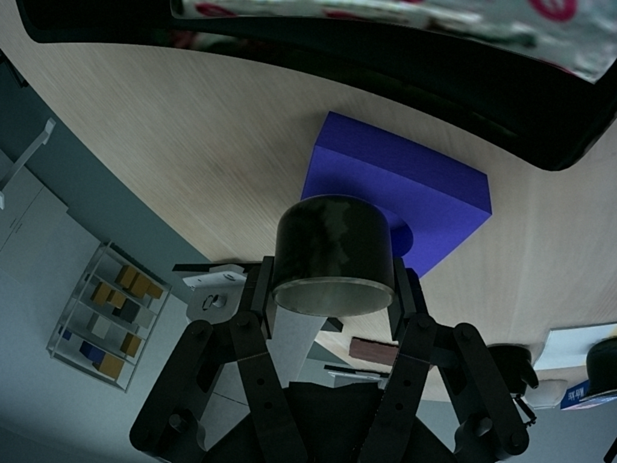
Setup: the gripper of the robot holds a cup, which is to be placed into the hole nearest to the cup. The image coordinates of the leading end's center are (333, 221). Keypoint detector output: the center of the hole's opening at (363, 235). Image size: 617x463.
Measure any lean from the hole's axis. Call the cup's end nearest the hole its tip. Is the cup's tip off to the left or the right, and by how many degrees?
The left, 14°

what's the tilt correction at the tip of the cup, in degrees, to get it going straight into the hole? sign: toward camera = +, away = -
-3°

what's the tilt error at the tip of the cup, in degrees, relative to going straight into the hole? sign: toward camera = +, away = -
+3°

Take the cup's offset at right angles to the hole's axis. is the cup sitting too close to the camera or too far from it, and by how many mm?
too close to the camera, 22.7 mm

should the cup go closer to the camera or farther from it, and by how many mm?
farther from the camera, 22.7 mm
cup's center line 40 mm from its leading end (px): (333, 294)
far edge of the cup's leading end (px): (329, 244)
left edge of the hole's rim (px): (314, 223)
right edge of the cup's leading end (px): (381, 224)
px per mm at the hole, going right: 1.6
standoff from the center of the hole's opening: 11.7 mm
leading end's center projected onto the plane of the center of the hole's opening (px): (338, 205)
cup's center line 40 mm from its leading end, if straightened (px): (312, 289)
